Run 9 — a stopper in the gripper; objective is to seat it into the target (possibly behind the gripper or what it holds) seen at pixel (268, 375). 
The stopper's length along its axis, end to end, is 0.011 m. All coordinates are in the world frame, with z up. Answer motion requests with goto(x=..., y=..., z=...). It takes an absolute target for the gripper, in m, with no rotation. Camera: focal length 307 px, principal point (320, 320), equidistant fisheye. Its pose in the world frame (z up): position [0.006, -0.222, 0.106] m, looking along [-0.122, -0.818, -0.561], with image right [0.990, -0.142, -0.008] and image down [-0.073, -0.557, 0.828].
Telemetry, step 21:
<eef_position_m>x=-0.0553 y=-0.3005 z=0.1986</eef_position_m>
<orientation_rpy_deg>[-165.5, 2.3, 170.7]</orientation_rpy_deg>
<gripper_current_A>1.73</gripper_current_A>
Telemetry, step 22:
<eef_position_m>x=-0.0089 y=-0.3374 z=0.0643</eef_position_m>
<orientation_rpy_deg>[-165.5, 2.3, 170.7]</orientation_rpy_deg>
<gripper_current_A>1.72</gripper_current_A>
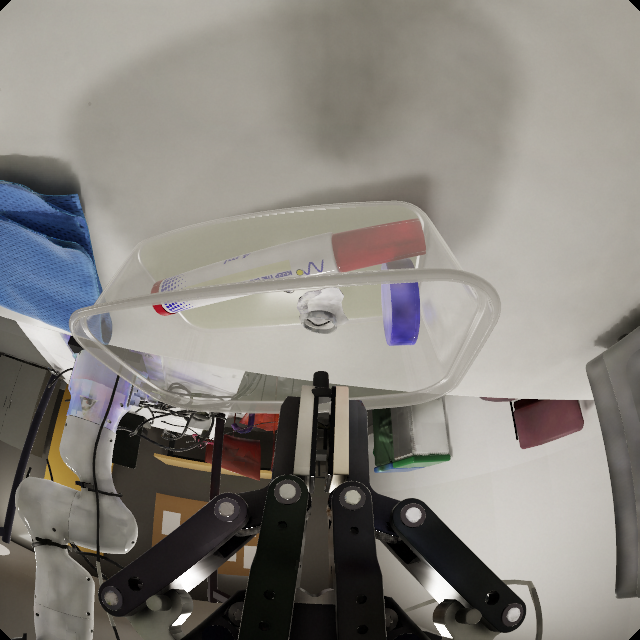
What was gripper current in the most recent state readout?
1.72 A
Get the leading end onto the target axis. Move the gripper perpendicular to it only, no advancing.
goto(x=-0.0320, y=-0.3432, z=0.0643)
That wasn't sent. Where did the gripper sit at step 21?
x=-0.0553 y=-0.3005 z=0.1986
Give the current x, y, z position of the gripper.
x=-0.0089 y=-0.3374 z=0.0643
